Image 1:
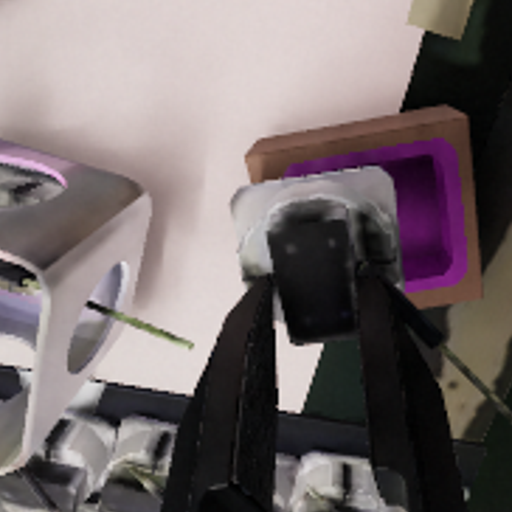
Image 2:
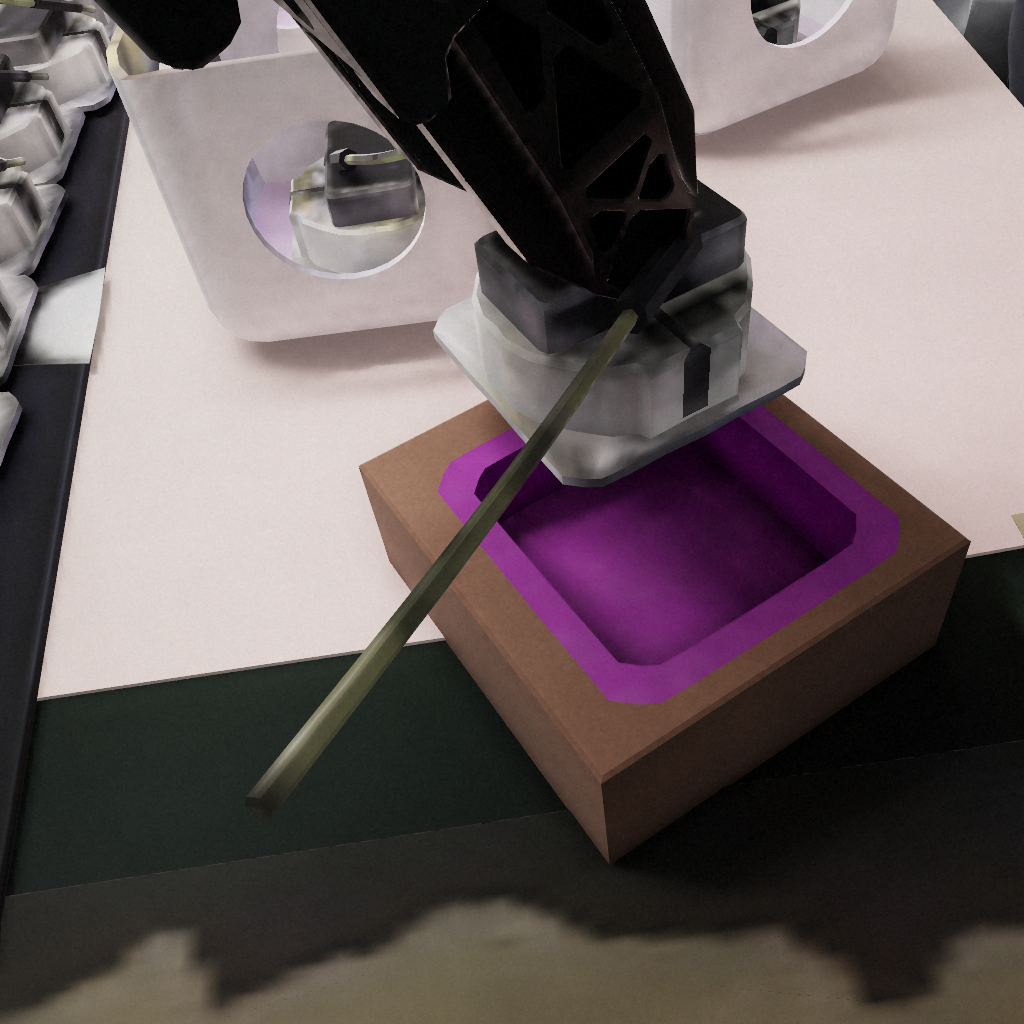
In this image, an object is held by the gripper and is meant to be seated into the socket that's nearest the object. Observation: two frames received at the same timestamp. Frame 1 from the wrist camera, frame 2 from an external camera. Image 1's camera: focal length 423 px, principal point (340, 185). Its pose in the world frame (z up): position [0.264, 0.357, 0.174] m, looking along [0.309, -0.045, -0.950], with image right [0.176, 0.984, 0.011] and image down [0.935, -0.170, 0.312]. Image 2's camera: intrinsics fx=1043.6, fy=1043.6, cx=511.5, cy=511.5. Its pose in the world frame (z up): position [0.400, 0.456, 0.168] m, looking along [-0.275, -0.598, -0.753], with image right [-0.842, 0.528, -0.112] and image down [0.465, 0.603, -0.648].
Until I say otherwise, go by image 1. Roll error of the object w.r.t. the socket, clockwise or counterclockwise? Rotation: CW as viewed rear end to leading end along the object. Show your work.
Across its leading end, its midline runs from (243, 254) to (398, 232)
Matched to the socket, that would run from (244, 256) to (398, 230)
So it's rolled about 2° clockwise
Final answer: Clockwise
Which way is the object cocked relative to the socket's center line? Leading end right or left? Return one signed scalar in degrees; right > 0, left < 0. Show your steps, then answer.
Leading end at (320, 243)
50 mm back along its center line: (313, 344)
If it were straight, that would be at (312, 346)
The difference has a component of 1.0 px right
At about 4.65 px/mm, that's 1.0 / 4.65 = 0.2 mm
Its rear end leans asin(0.2 / 50) = 0° that way
Final answer: 0
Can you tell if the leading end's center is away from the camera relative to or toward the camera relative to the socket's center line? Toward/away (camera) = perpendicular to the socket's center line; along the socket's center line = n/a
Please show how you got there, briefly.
Image 1: leading end at (320, 243), socket at (377, 227)
Image 2: leading end at (613, 355), socket at (658, 503)
Let g be the gap along the axis, d the offset away from image 1's camera, and s the offset to the right in image 1
s ≈ -20.1 mm
In image 1 it looks 1.1 mm out along the axis: 0.41 g + 0.9 d + 0.14 s = 1.1
In image 2 it looks 25.7 mm out along the axis: 0.65 g - 0.39 d - 0.65 s = 25.7
Solving: g = 17.3 mm, d = -3.5 mm
Final answer: Toward
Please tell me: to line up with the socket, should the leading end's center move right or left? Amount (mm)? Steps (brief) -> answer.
Leading end at (320, 243), socket at (377, 227)
Gap along the axis ≈ 17.3 mm
Pushed straight in, it lands at (322, 222)
Its miss has a component of 54.8 px left
Scale that way ≈ 2.73 px/mm
Offset = 54.8 / 2.73 = 20.1 mm
Final answer: Right, 20.1 mm
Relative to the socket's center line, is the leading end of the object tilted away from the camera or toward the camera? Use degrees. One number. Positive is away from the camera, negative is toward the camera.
1
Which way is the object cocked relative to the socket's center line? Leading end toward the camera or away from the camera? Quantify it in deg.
Away, 1 degree
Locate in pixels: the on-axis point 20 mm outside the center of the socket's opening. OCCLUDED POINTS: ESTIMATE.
(383, 252)
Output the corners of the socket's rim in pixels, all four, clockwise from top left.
(293, 177), (441, 151), (454, 273), (320, 295)
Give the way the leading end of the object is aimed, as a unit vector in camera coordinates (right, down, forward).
[-0.01, -0.30, 0.95]
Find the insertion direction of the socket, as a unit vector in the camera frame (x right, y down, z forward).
[-0.01, -0.31, 0.95]
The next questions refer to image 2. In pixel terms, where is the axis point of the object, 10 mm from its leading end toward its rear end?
(612, 309)
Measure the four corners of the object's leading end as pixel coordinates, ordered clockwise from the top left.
(424, 333), (642, 235), (823, 380), (577, 508)
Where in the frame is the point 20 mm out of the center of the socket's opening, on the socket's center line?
(657, 421)
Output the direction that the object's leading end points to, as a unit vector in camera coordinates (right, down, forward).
[0.10, 0.65, 0.75]
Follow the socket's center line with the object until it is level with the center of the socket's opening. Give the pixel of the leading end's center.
(617, 426)
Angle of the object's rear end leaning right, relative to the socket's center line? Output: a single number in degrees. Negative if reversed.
1
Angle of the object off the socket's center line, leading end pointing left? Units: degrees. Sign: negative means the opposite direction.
1
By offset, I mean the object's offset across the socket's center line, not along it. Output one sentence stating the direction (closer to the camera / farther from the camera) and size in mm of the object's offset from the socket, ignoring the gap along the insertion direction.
The object is 19.3 mm farther from the camera.
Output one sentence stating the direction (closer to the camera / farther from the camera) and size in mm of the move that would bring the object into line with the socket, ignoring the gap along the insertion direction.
Move it 19.3 mm closer to the camera.
